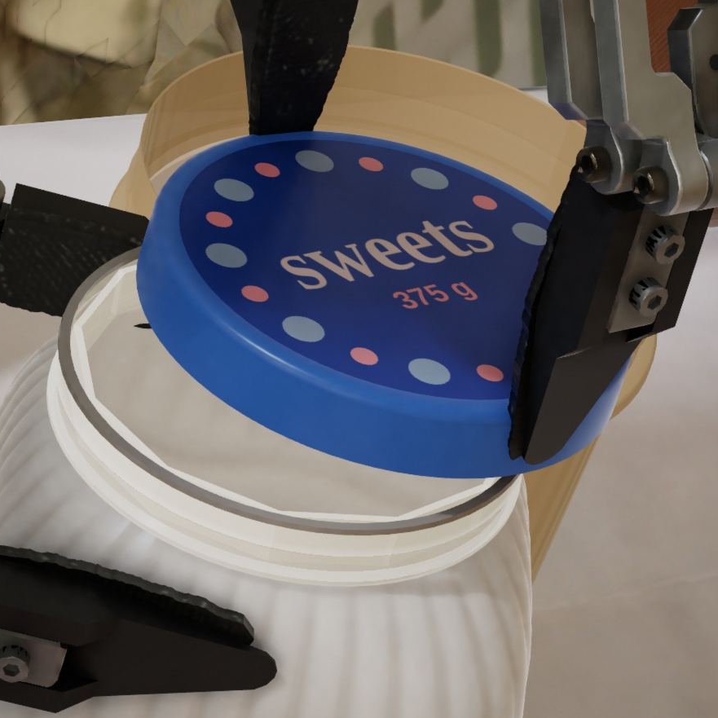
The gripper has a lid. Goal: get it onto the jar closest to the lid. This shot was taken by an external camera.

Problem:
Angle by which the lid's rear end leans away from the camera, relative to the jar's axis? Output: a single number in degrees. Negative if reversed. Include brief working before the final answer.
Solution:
If it were straight, the lid would be seen about 56° from end-on
It's seen about 58° from end-on
Its rear end leans 58 - 56 = 2° further from the camera, so its bottom points nearer to the camera
So: 2
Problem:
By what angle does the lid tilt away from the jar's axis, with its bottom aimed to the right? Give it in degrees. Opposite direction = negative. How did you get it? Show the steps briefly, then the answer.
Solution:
Bottom at [379, 321]
10 mm back along its center line: [394, 275]
If it were straight, that would be at [392, 276]
The difference has a component of 2.1 px to the right
At about 5.72 px/mm, that's 2.1 / 5.72 = 0.4 mm
Its rear end leans asin(0.4 / 10) = 2° that way, so its bottom points to the left
So: -2
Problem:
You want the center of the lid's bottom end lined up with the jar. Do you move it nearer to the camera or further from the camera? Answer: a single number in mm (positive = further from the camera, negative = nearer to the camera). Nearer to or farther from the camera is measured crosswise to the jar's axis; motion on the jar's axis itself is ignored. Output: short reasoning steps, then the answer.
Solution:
Bottom at [379, 321], jar at [300, 371]
Gap along the axis ≈ 7.6 mm
Pushed straight on, it lands at [369, 356]
Its miss has a component of 33.1 px further from the camera
Scale that way ≈ 3.23 px/mm
Offset = 33.1 / 3.23 = 10.2 mm
So: -10.2
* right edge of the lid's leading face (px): [617, 394]
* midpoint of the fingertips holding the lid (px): [388, 341]
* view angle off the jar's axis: 55 degrees
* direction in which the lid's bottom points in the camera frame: [-0.25, 0.80, 0.54]
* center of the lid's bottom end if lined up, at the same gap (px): [309, 336]
